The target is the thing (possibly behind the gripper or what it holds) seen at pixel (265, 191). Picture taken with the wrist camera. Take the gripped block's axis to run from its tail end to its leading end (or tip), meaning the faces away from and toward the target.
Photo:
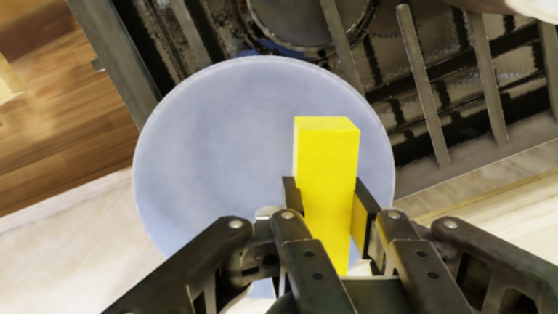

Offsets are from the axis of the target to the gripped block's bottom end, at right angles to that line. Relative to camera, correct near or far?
Far
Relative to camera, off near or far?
Near
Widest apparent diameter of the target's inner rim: 257 px
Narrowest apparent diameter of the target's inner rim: 236 px
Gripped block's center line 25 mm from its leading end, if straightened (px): (324, 214)
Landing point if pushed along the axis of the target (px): (306, 165)
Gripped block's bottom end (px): (316, 191)
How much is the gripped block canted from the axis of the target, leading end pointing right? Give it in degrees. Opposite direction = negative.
1
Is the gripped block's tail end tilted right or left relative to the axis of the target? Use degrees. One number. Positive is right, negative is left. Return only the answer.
-1
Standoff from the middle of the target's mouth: 41 mm
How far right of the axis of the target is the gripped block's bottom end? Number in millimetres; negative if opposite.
29
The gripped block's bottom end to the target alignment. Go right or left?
Left
